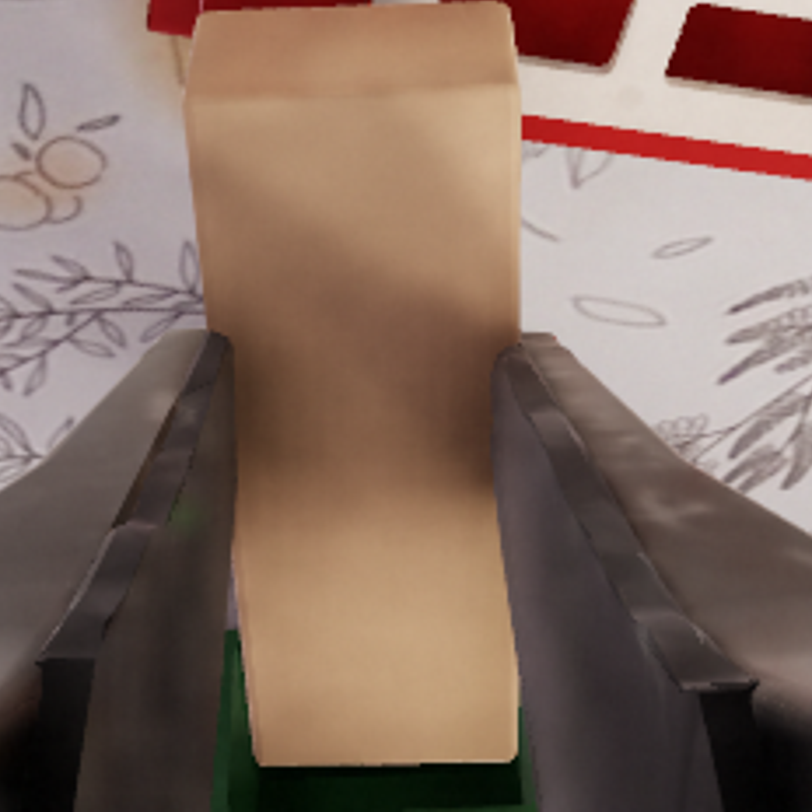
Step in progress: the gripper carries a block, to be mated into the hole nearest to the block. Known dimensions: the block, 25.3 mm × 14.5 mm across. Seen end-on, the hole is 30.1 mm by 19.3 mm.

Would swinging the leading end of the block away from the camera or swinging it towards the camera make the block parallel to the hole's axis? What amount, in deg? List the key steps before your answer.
If it were straight, the block would be seen about 31° from end-on
It's seen about 41° from end-on
Its rear end leans 41 - 31 = 10° away from the camera, so its leading end points towards the camera
So: away, 10°
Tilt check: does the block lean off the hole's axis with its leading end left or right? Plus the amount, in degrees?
left, 1°
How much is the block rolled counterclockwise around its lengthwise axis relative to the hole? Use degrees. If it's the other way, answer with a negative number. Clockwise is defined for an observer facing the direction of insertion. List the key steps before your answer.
Across its leading end, its midline runs from (258, 711) to (513, 705)
Matched to the hole, that would run from (258, 712) to (513, 704)
So it's rolled about 1° clockwise
So: -1
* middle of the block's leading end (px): (385, 708)
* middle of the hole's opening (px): (379, 720)
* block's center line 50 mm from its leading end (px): (364, 304)
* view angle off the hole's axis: 31°
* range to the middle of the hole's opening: 18.9 cm
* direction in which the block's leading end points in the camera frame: [0.05, 0.85, 0.53]
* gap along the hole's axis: 2.8 mm
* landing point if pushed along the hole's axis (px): (386, 723)
